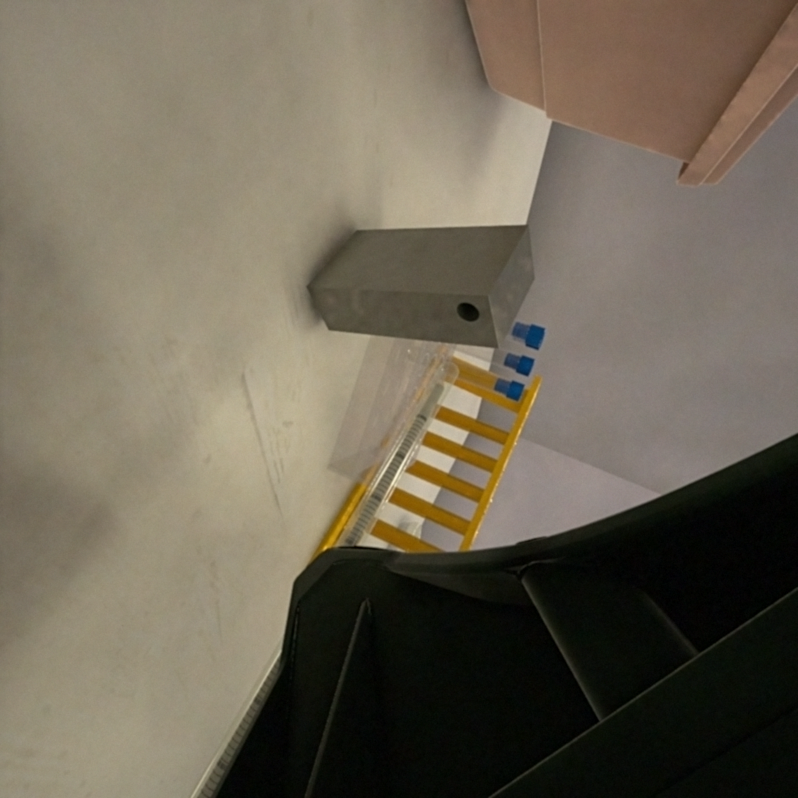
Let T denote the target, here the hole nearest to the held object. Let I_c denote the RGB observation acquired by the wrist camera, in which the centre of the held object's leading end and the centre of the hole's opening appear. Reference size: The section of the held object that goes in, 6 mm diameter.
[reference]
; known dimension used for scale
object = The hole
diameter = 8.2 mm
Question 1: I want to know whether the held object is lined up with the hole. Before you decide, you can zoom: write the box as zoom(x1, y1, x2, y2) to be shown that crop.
zoom(390, 260, 620, 490)
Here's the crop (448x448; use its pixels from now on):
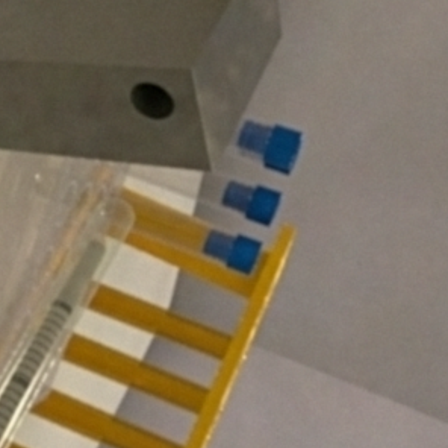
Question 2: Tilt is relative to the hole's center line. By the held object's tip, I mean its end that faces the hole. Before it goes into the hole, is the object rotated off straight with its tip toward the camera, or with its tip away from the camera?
It's rotated with its tip toward the camera.
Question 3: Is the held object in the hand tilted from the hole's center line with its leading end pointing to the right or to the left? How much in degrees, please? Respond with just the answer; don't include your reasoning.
0°
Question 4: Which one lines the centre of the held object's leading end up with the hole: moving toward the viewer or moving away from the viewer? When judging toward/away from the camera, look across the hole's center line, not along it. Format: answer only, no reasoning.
Away
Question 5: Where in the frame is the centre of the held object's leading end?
[120, 204]
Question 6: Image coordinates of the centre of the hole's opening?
[152, 101]
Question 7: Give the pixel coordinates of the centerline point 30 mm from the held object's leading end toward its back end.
[27, 370]
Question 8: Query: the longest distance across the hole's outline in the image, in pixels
47 px
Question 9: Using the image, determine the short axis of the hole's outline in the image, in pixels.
34 px
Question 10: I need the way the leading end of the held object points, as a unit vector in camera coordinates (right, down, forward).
[0.48, -0.79, 0.38]
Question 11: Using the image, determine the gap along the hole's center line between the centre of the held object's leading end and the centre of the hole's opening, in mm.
27.9 mm
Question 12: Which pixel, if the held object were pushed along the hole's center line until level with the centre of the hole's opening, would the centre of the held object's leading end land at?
[186, 88]
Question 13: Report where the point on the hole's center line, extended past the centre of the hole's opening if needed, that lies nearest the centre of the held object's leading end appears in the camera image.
[86, 214]
